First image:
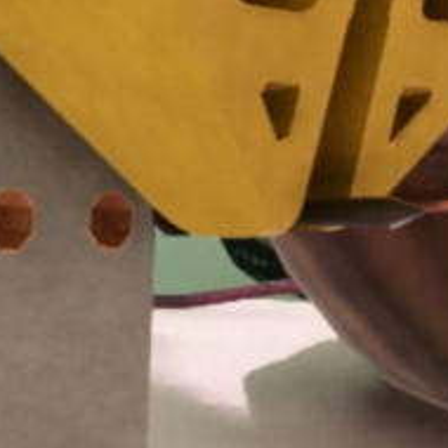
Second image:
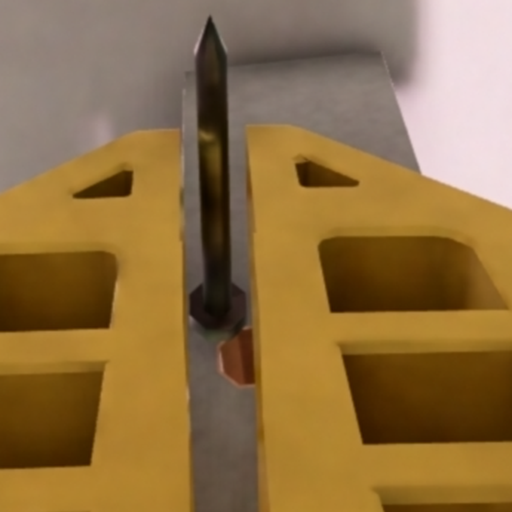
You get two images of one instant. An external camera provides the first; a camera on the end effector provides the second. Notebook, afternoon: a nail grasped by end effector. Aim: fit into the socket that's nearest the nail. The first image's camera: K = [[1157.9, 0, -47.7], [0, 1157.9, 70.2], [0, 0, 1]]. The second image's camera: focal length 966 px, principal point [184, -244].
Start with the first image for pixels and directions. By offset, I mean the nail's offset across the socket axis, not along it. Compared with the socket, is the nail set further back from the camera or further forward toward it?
Further back
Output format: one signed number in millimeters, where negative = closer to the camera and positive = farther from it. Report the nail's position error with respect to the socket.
2.5
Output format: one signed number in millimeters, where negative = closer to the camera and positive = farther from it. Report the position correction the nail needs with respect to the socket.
-2.5
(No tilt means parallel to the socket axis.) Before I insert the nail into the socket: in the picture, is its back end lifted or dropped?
Lifted
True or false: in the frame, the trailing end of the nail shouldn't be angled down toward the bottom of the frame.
False
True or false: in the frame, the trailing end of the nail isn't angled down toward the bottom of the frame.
True
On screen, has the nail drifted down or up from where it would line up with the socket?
Up
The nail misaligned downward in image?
No
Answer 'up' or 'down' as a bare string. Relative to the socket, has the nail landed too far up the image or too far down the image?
up
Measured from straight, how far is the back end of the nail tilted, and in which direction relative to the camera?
6°, toward the camera
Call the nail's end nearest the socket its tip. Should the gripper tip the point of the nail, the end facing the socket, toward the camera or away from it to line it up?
Toward the camera
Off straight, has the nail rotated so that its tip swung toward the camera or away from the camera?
Away from the camera
